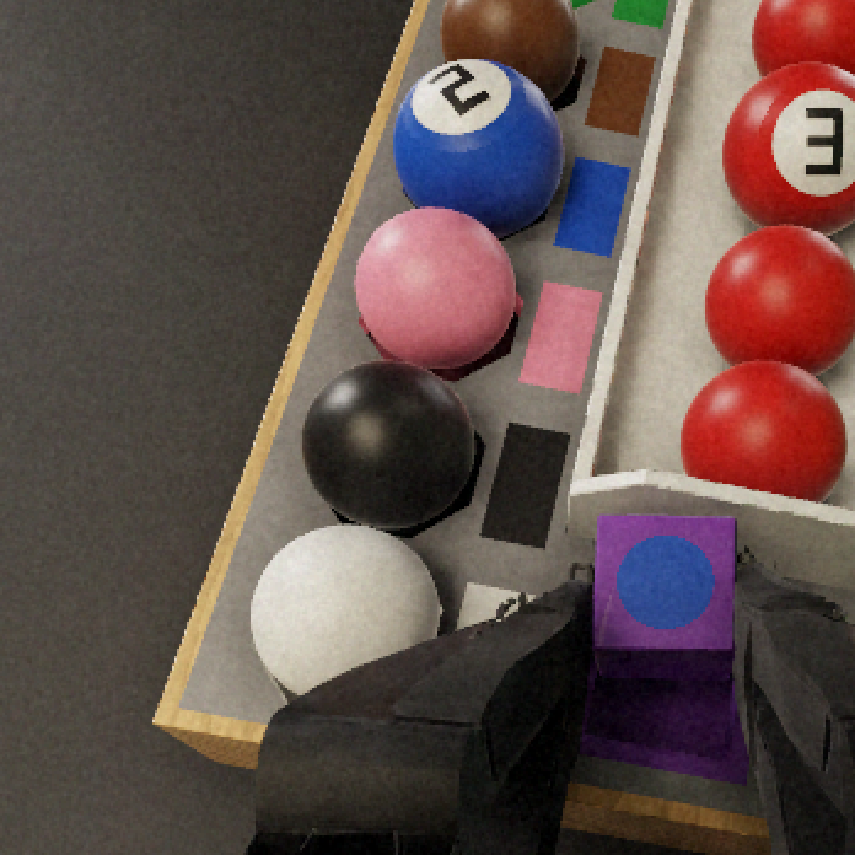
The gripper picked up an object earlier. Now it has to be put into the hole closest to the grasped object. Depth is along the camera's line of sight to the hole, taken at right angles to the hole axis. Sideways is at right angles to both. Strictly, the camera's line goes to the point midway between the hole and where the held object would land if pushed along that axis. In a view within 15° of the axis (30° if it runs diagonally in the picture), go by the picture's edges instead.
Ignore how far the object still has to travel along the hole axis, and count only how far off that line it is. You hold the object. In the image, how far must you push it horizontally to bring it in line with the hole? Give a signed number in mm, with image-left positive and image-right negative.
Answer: -4.6 mm
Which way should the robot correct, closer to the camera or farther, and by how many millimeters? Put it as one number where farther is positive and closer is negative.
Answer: -8.3 mm
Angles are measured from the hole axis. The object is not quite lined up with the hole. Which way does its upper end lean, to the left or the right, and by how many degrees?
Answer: To the left, 5.6°
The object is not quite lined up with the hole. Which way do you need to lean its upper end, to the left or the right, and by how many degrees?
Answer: To the right, 5.6°
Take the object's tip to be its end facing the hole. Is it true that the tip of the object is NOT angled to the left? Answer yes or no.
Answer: yes
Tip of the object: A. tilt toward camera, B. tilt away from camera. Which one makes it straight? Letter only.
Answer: A
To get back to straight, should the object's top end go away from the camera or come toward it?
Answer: Away
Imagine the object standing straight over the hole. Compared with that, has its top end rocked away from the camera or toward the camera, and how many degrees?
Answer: Toward the camera, 6.0 degrees.
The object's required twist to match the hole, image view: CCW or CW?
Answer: CW
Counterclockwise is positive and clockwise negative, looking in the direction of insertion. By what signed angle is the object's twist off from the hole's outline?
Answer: +9.0°
